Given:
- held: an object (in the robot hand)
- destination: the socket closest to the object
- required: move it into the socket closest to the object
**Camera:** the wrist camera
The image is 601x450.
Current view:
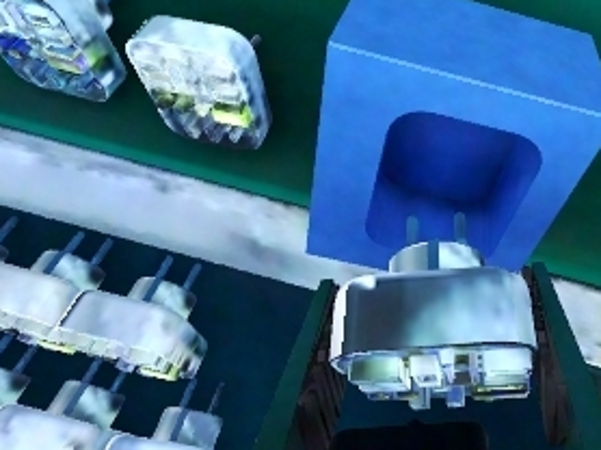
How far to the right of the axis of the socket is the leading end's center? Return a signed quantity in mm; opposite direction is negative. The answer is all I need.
-3.3
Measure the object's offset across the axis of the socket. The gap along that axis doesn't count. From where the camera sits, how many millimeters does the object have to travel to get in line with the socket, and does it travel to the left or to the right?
3.3 mm, to the right
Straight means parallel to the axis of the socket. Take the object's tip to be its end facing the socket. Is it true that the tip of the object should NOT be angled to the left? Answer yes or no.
yes
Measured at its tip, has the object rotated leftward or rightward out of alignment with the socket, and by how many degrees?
Leftward, 8°
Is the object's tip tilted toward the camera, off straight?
Yes.
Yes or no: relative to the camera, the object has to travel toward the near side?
Yes
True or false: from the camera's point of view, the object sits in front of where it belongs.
False
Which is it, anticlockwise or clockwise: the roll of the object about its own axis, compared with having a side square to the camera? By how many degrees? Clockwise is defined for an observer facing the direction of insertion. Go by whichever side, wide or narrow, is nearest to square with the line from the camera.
anticlockwise, 4°
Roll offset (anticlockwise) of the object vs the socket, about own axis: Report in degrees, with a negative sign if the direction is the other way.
19
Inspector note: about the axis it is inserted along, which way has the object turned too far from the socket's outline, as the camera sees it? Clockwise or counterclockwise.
counterclockwise
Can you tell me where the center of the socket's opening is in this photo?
(445, 199)
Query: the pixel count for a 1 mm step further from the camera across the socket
1.7
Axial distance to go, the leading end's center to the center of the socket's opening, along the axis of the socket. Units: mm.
4.3 mm
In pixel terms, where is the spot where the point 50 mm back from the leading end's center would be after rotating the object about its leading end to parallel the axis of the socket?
(421, 335)
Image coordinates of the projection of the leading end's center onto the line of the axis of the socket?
(444, 207)
